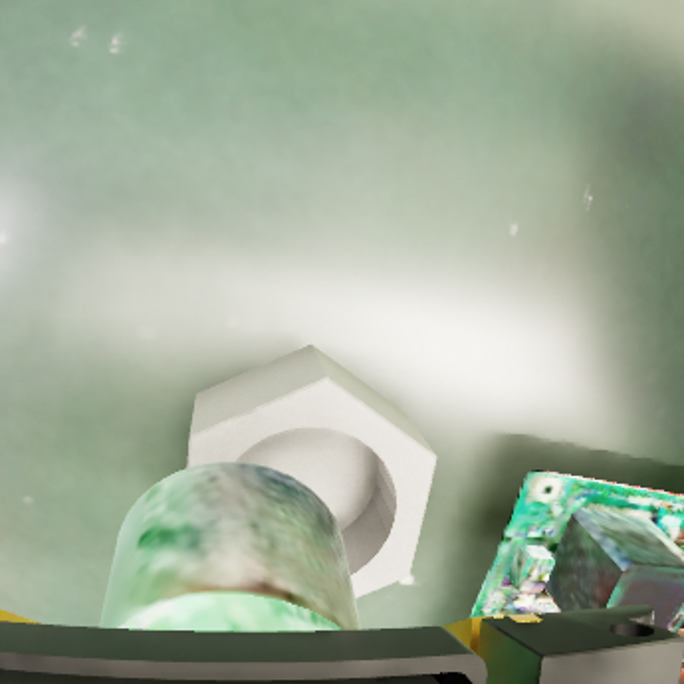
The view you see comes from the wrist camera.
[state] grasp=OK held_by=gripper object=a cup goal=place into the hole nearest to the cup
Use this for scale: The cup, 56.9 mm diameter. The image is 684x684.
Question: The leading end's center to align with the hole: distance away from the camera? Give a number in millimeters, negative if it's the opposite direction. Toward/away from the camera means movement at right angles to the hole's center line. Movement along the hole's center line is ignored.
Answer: 14.3

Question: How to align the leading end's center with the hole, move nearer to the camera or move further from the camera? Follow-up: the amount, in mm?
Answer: 14.3 mm further

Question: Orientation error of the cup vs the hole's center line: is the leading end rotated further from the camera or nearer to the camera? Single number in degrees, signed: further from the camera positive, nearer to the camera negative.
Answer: -2

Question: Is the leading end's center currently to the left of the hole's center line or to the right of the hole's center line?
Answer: left
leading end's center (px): (230, 561)
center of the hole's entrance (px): (307, 512)
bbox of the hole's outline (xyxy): [215, 427, 396, 588]
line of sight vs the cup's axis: 34°
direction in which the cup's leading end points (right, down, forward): [-0.02, -0.36, 0.93]
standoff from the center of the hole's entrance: 47.0 mm
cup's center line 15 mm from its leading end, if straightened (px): (230, 596)
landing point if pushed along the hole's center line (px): (230, 481)
